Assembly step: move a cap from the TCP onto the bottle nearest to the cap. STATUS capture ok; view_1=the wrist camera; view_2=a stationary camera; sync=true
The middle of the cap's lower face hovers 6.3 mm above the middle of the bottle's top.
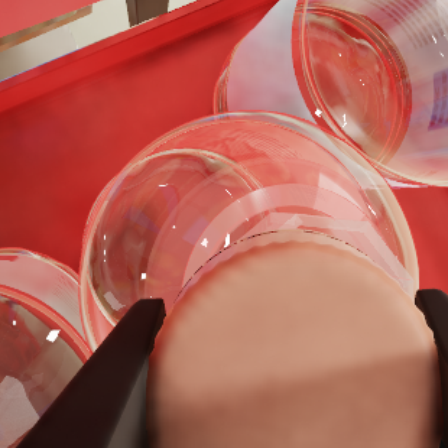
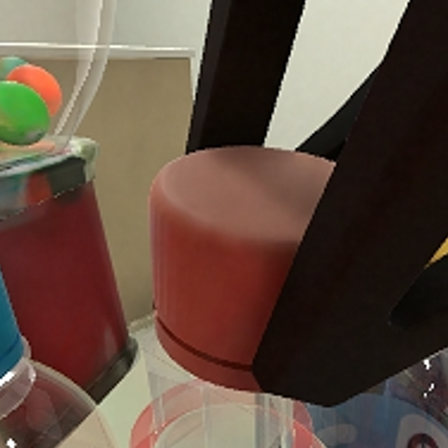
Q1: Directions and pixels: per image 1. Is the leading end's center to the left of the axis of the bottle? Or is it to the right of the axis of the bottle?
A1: left

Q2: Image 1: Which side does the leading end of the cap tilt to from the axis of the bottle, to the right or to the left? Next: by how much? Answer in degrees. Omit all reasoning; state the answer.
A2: 10° right

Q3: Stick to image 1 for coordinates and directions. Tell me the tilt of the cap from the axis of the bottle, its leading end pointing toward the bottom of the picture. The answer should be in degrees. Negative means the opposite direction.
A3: -1

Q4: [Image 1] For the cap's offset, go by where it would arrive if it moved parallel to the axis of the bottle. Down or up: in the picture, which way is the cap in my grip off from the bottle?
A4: down

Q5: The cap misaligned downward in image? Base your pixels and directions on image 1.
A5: Yes
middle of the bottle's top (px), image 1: (324, 311)
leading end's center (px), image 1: (289, 361)
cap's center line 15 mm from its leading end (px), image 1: (294, 389)
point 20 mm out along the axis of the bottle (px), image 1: (370, 332)
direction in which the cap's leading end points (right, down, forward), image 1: [-0.03, 0.20, 0.98]
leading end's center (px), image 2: (259, 316)
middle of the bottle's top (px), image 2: (218, 340)
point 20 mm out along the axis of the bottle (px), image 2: (211, 218)
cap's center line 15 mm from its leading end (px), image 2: (269, 225)
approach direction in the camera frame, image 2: [-0.03, 0.88, 0.48]
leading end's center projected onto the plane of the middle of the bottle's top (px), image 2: (259, 352)
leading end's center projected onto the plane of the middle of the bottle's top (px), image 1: (279, 353)

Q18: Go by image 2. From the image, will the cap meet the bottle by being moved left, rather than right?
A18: Yes

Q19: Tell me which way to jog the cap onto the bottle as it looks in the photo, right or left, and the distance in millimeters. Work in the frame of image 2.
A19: Left, 6.3 millimeters

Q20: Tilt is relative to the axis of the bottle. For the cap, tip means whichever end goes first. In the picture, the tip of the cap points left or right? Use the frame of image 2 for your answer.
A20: left

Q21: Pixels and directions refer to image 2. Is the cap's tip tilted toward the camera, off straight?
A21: No.

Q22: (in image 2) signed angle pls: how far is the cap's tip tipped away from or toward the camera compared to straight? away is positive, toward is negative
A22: +9°
